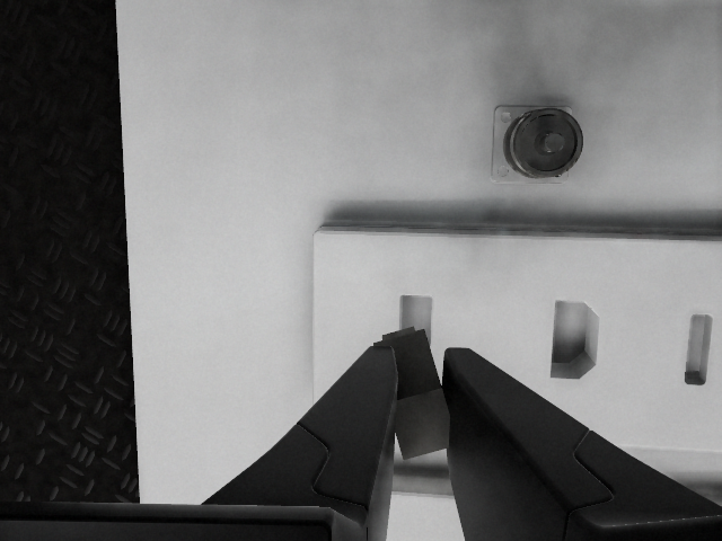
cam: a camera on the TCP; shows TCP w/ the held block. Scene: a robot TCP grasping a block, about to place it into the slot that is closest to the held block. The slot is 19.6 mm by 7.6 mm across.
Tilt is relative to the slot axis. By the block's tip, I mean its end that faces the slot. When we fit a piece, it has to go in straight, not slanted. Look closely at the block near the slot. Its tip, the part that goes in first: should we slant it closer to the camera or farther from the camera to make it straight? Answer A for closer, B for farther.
A
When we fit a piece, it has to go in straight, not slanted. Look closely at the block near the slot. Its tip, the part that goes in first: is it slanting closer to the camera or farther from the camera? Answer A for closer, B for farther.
B
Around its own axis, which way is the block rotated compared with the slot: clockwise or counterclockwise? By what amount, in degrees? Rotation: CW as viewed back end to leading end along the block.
counterclockwise, 17 deg
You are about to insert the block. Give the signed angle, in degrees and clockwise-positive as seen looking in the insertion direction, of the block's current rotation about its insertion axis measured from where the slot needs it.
-17°
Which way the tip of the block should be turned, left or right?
It should be turned to the right.
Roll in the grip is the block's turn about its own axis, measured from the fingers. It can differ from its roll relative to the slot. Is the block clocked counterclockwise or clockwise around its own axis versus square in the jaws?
counterclockwise
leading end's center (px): (410, 374)
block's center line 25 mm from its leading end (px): (422, 422)
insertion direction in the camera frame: [0.11, -0.17, 0.98]
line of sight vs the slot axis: 16 deg
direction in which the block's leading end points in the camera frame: [0.00, -0.14, 0.99]
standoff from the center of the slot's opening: 28.5 mm
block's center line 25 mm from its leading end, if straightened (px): (404, 426)
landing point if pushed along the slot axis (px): (415, 335)
